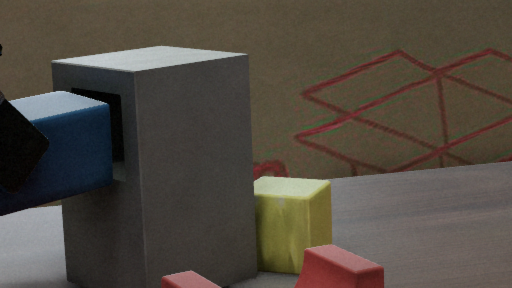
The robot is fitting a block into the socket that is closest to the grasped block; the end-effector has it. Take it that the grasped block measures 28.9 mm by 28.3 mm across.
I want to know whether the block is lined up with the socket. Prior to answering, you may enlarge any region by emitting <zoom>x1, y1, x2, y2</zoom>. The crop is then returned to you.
<zoom>0, 40, 190, 230</zoom>
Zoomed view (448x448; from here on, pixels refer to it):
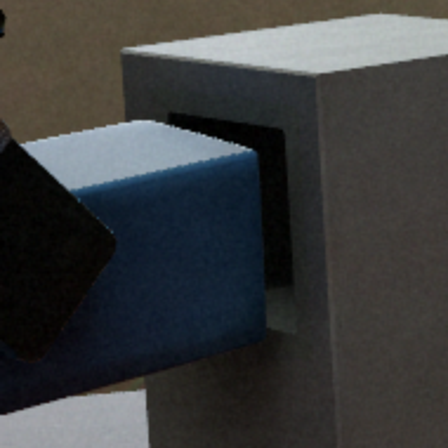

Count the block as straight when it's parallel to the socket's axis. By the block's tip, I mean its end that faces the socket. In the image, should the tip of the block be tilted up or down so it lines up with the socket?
down

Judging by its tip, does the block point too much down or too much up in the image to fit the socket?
up

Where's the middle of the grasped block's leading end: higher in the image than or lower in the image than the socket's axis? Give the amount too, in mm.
0.4 mm lower

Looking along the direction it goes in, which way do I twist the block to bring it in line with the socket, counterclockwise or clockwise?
Twist it 5° counterclockwise.

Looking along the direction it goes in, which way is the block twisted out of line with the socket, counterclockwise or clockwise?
It's twisted 5° clockwise out of line.

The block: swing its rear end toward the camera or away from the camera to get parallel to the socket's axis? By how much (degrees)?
1° away

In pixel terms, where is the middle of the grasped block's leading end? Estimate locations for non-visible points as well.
(208, 228)

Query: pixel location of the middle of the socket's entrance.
(231, 221)

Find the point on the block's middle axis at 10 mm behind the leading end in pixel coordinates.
(151, 242)

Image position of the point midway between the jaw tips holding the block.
(5, 289)

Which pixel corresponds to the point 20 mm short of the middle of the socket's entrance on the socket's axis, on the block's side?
(115, 242)

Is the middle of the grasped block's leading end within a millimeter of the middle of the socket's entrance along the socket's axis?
No

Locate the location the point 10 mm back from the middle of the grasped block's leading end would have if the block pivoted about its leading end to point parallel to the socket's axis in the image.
(150, 239)

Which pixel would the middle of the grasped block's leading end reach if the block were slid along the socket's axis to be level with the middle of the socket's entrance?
(230, 224)
